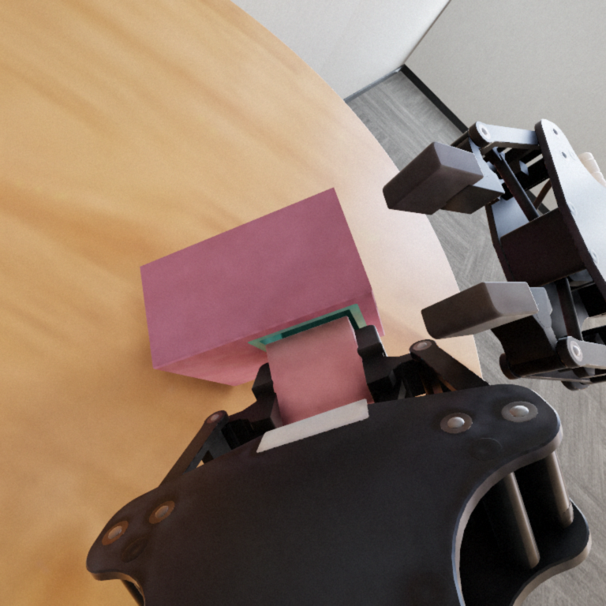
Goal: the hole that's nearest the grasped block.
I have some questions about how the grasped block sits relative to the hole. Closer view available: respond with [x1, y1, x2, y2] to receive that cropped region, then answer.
[180, 260, 370, 450]
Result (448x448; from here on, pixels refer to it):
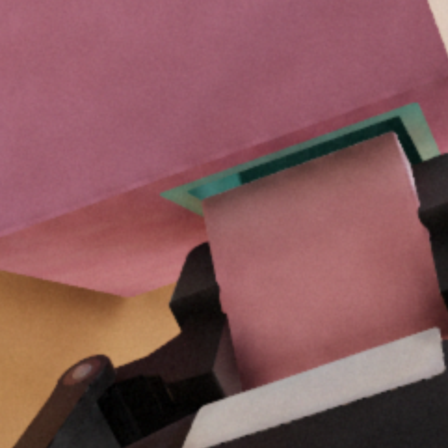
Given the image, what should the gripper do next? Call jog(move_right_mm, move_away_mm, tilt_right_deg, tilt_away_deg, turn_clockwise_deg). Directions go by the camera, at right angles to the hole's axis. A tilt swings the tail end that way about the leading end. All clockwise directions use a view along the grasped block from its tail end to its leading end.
jog(0.1, -2.7, 1, 10, 0)
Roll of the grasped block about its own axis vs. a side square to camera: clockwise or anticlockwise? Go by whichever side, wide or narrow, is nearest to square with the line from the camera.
Anticlockwise
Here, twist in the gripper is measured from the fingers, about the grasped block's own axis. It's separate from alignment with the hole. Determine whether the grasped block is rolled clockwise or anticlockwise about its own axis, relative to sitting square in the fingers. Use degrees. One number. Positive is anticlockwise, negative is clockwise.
-1
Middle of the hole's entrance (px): (316, 178)
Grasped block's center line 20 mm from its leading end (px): (355, 322)
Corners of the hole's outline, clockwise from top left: (185, 191), (398, 115), (426, 168), (252, 228)
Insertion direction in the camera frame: [-0.27, -0.89, 0.36]
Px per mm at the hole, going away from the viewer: 1.8
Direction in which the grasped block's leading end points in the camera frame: [-0.22, -0.83, 0.52]
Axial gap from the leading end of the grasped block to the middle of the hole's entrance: 3 mm
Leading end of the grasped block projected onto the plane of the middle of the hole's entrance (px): (317, 183)
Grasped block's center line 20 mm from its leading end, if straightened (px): (359, 326)
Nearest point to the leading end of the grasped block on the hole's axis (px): (322, 196)
